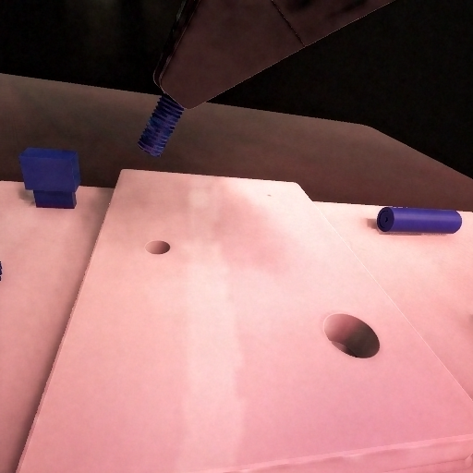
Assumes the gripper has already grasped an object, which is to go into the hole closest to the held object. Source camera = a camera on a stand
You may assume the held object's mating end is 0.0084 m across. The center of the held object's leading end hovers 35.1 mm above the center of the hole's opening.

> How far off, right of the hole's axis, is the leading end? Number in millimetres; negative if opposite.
-4
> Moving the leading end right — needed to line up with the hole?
Yes
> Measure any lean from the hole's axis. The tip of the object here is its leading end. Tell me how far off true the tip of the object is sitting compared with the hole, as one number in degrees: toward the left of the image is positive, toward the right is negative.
23.4°
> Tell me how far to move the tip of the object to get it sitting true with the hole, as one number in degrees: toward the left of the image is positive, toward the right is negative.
-23.4°
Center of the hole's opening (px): (157, 246)
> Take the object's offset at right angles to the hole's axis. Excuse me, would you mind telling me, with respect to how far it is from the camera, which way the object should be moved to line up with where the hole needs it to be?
Nearer the camera
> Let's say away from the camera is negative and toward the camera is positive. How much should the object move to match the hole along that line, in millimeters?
+5 mm
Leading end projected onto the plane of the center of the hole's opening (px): (148, 238)
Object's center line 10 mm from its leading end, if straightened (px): (148, 118)
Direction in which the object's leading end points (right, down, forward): [-0.52, 0.78, 0.35]
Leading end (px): (148, 150)
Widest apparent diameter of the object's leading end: 27 px
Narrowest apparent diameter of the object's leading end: 7 px
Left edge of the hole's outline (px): (145, 246)
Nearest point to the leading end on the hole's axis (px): (159, 156)
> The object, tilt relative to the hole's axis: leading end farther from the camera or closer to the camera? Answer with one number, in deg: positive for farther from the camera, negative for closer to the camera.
-2.6
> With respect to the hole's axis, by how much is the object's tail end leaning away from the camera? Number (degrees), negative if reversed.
+2.6
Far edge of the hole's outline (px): (157, 240)
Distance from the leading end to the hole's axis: 6 mm
